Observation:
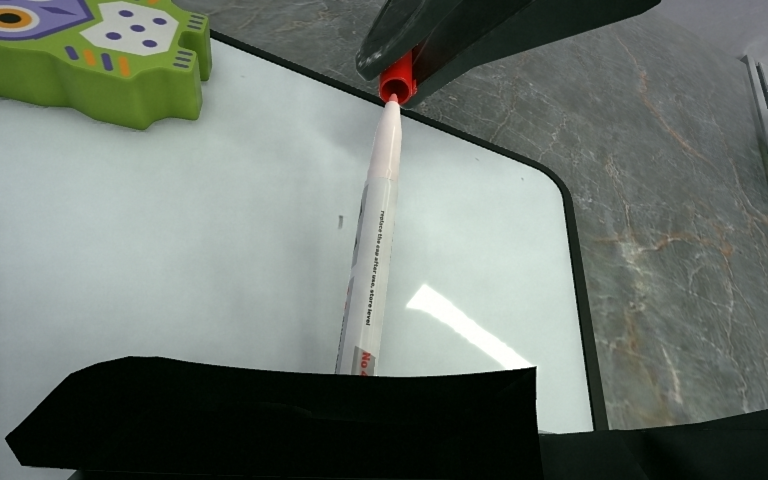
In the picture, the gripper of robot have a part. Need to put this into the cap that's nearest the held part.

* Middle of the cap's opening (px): (395, 91)
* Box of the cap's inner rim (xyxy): [381, 79, 409, 103]
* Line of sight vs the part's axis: 49°
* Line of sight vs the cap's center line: 34°
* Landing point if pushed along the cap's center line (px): (394, 91)

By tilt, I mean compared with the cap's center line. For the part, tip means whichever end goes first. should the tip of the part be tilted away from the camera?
yes

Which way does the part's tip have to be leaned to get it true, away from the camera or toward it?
Away

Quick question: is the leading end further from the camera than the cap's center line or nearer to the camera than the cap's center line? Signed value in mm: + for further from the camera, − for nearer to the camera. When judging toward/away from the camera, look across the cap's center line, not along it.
0

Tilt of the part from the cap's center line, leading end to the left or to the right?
Right

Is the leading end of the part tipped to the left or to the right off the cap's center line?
Right
